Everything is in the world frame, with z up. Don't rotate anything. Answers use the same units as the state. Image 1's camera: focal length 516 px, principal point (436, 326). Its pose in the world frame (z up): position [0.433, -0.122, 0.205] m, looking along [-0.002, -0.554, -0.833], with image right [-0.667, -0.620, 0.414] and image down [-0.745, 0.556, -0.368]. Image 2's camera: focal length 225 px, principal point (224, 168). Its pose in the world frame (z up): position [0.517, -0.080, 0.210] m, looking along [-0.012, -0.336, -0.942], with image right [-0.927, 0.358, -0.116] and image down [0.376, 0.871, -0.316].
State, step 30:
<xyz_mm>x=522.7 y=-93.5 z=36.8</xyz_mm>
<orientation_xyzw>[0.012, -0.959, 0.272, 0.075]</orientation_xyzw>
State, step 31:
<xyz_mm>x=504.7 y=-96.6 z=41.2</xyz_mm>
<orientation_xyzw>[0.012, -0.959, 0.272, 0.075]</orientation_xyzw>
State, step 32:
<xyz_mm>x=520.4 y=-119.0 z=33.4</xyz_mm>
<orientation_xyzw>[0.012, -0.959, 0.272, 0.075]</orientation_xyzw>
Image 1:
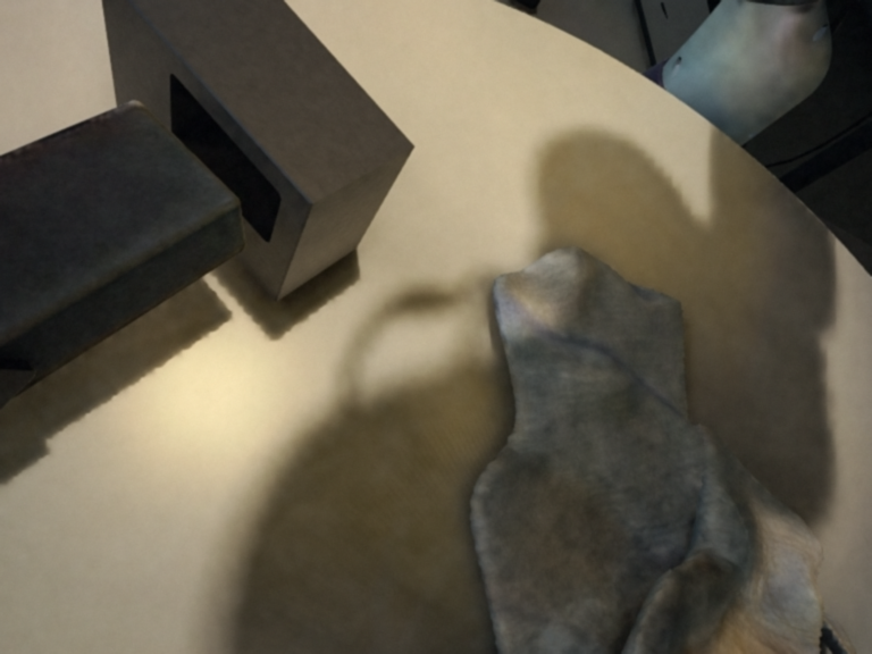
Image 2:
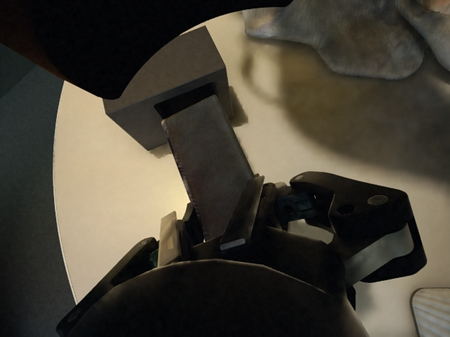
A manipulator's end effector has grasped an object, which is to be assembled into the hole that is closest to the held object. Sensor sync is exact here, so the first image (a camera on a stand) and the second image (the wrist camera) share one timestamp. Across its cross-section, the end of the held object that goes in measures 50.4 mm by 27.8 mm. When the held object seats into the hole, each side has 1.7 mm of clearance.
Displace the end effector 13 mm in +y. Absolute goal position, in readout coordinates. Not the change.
x=520.4 y=-106.0 z=33.4
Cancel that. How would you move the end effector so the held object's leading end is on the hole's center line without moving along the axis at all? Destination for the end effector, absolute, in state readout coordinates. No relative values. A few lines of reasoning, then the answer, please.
Now at x=520.4 y=-119.0 z=33.4
Move by x=0.1 y=0.0 z=-0.3
x: 520.4 + 0.1 = 520.5
y: -119.0 + 0.0 = -119.0
z: 33.4 - 0.3 = 33.1
So: x=520.5 y=-119.0 z=33.1
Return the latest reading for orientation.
[0.012, -0.959, 0.272, 0.075]
